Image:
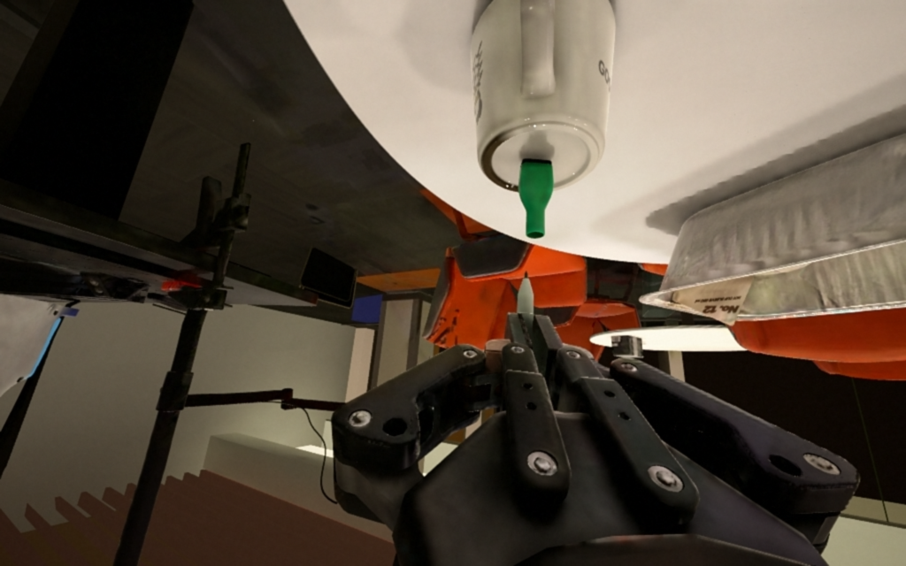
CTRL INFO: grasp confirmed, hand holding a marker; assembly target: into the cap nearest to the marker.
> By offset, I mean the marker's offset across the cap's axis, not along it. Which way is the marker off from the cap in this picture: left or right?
left
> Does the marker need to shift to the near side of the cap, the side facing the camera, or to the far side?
far
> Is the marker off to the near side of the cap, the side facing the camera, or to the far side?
near
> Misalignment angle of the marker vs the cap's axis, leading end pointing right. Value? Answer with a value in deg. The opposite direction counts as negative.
1
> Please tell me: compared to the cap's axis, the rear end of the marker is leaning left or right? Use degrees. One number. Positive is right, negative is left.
-1
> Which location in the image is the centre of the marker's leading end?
(526, 270)
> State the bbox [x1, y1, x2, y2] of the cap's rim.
[526, 231, 543, 238]
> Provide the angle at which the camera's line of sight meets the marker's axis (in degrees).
72
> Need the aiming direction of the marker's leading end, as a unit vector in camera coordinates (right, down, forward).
[0.09, -0.96, 0.26]
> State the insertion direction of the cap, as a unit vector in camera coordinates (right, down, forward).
[0.08, -0.96, 0.26]
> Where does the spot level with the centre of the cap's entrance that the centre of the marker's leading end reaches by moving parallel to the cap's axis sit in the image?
(526, 233)
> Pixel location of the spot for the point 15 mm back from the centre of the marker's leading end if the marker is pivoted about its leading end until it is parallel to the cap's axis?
(525, 296)
